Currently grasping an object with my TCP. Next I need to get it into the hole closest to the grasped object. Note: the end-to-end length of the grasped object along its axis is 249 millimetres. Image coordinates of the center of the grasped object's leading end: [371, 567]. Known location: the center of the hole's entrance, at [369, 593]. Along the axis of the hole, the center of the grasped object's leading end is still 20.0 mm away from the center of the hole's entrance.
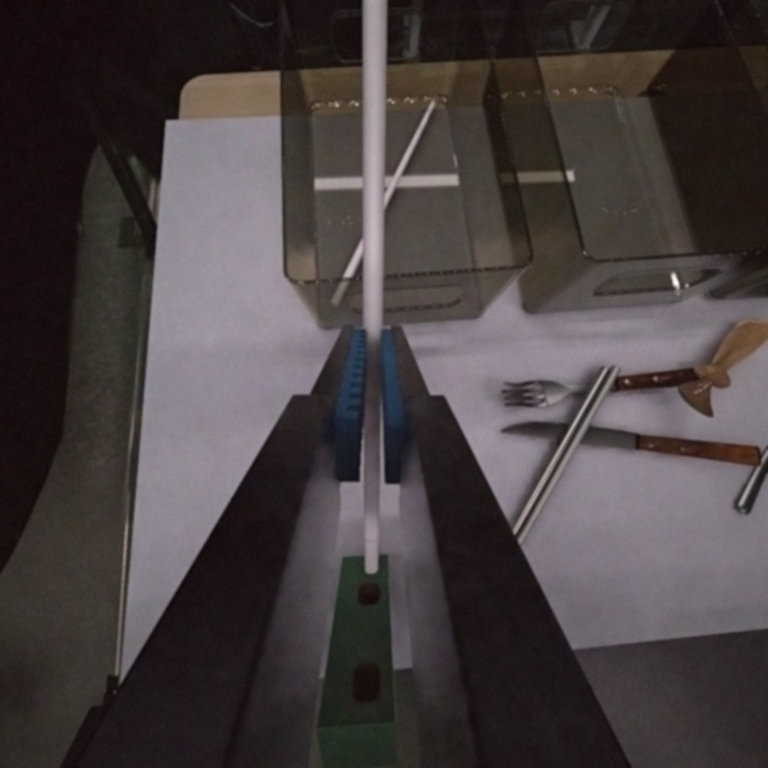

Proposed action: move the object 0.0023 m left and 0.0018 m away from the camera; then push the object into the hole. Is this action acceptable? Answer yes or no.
No. Swing the object's back end 2.8° left and 11.4° away from the camera, pivoting on its leading end. Then make that move, and push it straight in.
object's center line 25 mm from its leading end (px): [371, 536]
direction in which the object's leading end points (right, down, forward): [-0.02, 0.91, 0.42]
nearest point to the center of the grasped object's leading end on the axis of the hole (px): [366, 564]
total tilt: 11.7°
